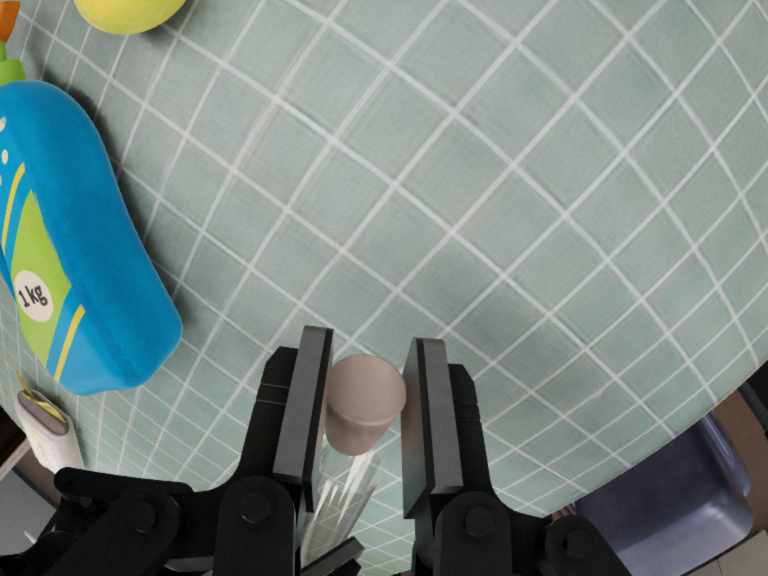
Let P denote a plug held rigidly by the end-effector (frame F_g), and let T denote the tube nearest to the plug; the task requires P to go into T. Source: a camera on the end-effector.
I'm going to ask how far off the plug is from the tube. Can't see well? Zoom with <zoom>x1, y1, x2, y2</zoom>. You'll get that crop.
<zoom>240, 330, 450, 540</zoom>
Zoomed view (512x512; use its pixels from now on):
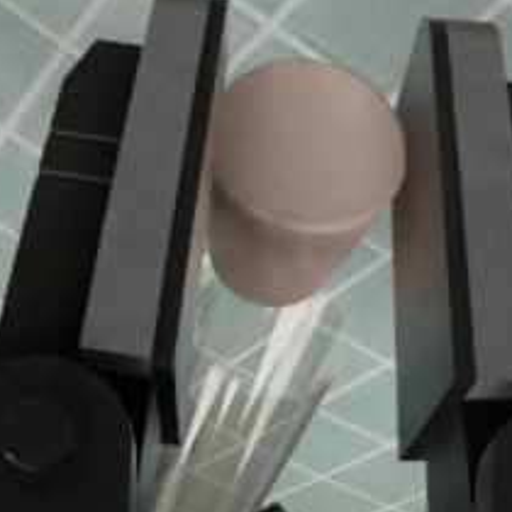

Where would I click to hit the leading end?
x=271, y=249

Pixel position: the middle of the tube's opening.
x=271, y=325

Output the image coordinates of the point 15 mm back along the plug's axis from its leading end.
x=290, y=195

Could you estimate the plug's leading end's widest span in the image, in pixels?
130

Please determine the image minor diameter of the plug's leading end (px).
115

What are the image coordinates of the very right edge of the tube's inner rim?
x=338, y=349

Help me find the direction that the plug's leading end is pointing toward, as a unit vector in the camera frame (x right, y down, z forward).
[-0.20, 0.69, 0.69]

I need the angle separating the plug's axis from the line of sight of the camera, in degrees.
24

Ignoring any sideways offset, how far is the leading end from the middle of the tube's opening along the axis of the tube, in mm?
5 mm

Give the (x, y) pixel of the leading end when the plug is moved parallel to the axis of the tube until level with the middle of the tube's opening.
x=263, y=272

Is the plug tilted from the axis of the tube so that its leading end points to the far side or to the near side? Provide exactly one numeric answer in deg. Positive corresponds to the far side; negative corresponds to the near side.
14

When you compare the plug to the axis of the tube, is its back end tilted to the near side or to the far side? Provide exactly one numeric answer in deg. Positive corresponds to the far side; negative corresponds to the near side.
-14

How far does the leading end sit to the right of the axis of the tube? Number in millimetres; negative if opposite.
-3

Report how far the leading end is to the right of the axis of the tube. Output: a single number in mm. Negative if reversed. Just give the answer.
-3

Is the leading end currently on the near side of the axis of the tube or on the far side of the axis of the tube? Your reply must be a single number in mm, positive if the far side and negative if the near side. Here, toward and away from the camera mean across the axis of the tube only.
7
